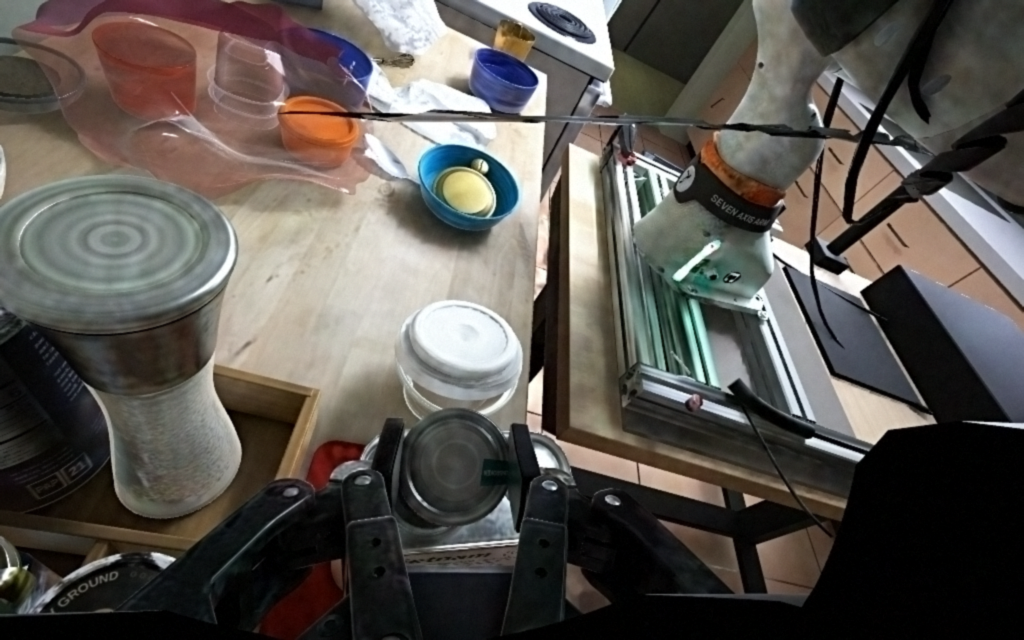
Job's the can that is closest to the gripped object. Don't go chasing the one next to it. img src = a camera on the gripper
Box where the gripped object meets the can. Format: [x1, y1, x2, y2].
[290, 370, 530, 610]
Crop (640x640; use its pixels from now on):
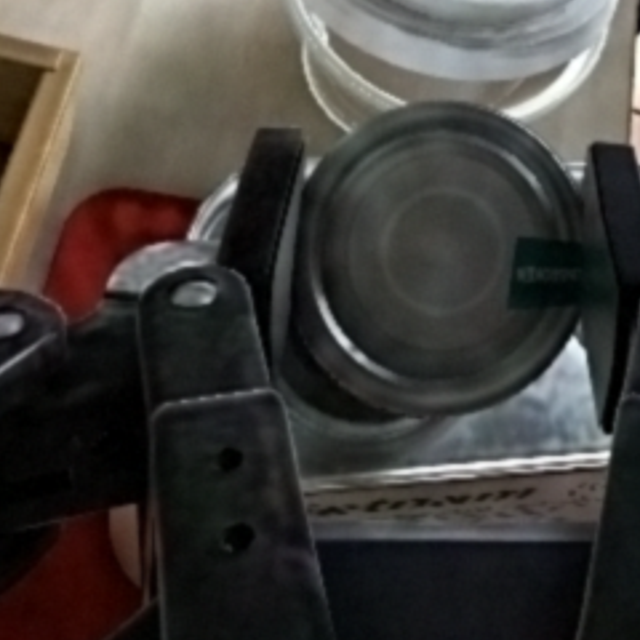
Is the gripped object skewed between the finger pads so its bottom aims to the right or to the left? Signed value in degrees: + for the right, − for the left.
-3
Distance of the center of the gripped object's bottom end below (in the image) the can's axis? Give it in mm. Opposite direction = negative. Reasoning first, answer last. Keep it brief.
Bottom at (435, 262), can at (382, 291)
Gap along the axis ≈ 40.8 mm
Pushed straight on, it lands at (364, 349)
Its miss has a component of 60.8 px toward the bottom of the picture
Scale that way ≈ 5.71 px/mm
Offset = 60.8 / 5.71 = 10.6 mm
Final answer: 10.6
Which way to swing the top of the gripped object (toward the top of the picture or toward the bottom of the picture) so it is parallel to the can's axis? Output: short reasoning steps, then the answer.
Bottom at (435, 262)
10 mm back along its center line: (441, 252)
If it were straight, that would be at (456, 236)
The difference has a component of 16.6 px toward the bottom of the picture
At about 6.71 px/mm, that's 16.6 / 6.71 = 2.5 mm
Its top leans asin(2.5 / 10) = 14° that way, so its bottom points toward the top of the picture
Final answer: Up
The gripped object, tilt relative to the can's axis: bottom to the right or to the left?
Right
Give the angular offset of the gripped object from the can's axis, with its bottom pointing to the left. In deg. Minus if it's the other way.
-10
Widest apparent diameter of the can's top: 216 px
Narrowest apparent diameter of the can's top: 205 px
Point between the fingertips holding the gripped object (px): (444, 191)
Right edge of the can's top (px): (484, 306)
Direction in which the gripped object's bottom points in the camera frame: [-0.21, 0.42, 0.88]
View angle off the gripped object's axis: 9 degrees
